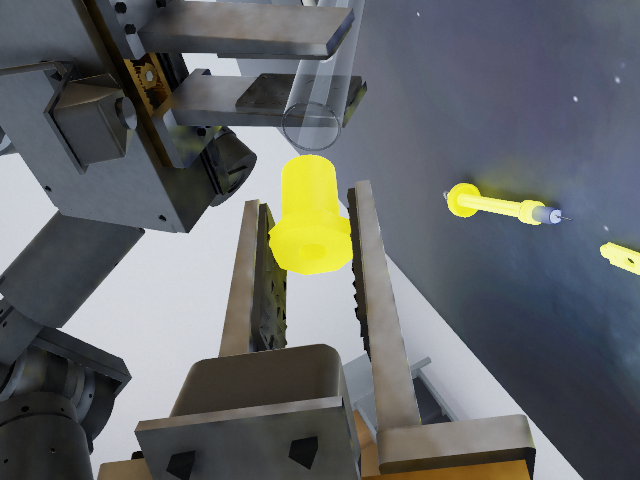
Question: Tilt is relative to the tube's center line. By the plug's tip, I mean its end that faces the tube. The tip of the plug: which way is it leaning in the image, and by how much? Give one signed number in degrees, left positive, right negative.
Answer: 13°

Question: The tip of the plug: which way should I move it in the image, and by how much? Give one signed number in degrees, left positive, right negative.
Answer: -13°

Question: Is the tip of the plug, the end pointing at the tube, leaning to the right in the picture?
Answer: No

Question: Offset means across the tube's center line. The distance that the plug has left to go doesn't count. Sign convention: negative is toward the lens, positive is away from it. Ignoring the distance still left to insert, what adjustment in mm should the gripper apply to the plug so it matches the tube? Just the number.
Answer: -2.8

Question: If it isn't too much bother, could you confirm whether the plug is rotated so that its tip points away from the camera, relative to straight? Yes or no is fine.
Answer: No

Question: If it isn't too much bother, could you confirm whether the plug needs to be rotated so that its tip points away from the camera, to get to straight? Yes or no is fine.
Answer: Yes

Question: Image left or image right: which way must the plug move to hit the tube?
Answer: Image left

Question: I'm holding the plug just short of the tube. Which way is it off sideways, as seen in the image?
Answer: Right.

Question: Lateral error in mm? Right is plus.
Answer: 2.4 mm
